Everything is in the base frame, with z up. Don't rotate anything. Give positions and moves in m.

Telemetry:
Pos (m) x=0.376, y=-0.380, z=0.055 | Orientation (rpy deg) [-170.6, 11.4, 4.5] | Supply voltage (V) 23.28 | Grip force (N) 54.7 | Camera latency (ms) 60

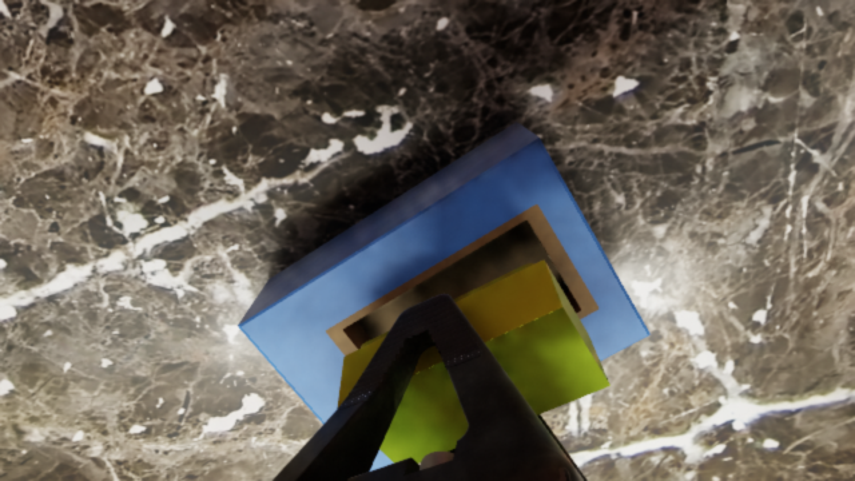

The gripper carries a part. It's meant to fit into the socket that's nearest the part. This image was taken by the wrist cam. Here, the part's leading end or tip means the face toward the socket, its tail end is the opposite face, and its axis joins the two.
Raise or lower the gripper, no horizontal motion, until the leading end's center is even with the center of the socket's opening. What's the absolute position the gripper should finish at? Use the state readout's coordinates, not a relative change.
x=0.376, y=-0.380, z=0.041

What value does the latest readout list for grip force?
54.7 N
